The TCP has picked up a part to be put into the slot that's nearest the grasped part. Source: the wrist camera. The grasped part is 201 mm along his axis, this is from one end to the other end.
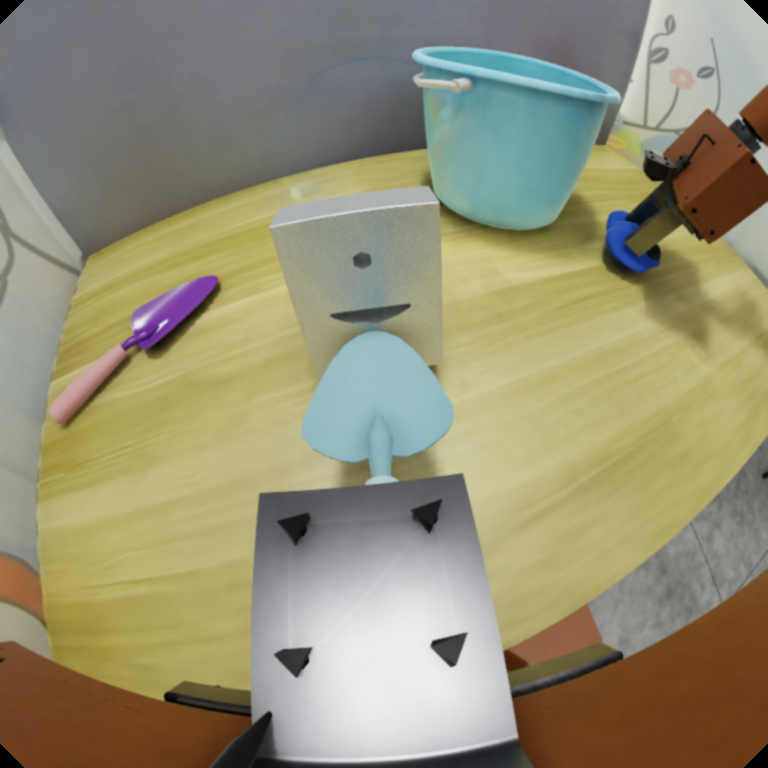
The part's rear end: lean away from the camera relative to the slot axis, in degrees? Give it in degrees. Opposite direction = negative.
1.5
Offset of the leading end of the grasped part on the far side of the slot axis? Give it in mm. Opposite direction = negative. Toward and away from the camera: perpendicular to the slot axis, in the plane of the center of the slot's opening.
12.1
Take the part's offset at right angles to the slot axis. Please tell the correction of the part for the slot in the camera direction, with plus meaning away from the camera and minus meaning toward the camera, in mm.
-12.1 mm
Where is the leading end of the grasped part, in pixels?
x=371, y=332
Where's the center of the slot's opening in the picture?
x=371, y=316
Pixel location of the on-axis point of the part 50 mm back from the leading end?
x=376, y=393
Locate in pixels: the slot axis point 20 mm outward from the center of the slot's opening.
x=372, y=336
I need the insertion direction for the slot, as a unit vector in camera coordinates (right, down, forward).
[-0.06, -0.72, 0.70]
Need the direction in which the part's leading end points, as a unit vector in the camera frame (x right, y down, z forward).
[-0.07, -0.73, 0.68]
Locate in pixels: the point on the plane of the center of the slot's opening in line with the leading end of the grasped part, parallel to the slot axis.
x=371, y=332
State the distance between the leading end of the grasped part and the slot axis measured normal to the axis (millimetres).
12.1 mm
